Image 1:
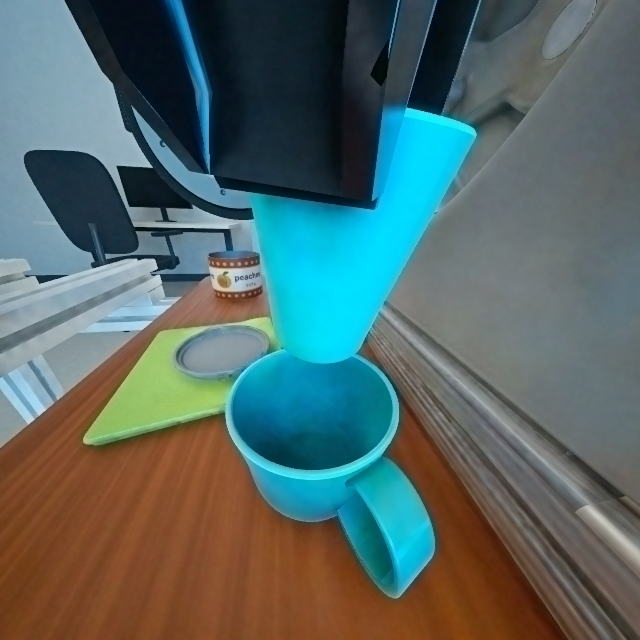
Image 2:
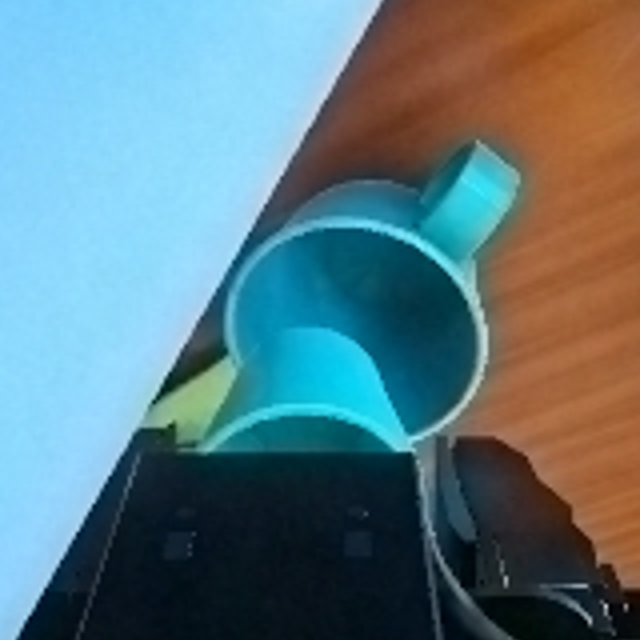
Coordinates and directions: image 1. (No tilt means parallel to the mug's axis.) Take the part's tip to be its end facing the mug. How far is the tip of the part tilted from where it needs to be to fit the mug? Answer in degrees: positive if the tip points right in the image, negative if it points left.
-6°
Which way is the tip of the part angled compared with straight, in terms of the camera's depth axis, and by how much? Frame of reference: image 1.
Away from the camera, 14°
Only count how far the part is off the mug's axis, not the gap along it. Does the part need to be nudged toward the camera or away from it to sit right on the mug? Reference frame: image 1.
Toward it
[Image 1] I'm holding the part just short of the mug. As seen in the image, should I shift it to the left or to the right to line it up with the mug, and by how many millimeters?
To the left, 1 mm
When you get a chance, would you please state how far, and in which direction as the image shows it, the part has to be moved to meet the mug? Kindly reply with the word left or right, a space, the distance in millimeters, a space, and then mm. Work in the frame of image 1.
left 1 mm
